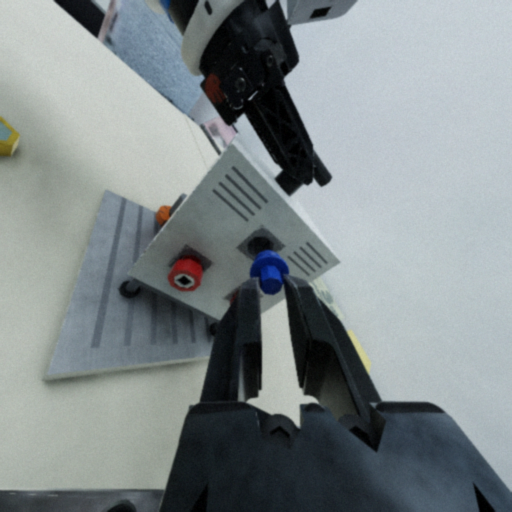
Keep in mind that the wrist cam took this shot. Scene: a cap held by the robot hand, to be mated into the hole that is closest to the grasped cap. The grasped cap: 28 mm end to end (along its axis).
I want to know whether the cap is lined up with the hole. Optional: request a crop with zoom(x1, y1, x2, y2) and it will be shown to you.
zoom(200, 200, 320, 320)
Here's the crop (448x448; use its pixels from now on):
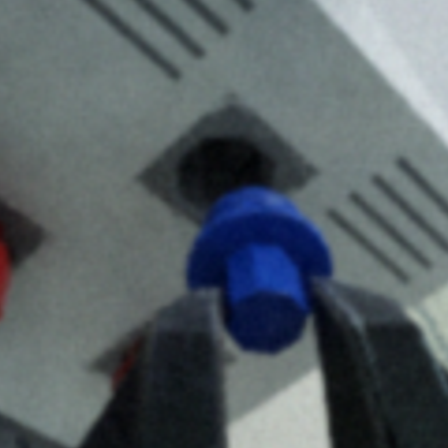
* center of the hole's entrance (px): [222, 178]
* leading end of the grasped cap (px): [251, 229]
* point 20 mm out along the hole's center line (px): [231, 239]
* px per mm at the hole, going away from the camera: 4.1
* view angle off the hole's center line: 34 degrees
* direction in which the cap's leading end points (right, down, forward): [-0.02, -0.45, 0.89]
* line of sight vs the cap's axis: 29 degrees
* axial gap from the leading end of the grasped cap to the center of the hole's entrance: 21.3 mm
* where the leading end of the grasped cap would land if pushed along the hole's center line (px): [240, 164]

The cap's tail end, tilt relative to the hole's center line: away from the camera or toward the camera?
toward
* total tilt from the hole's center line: 10 degrees
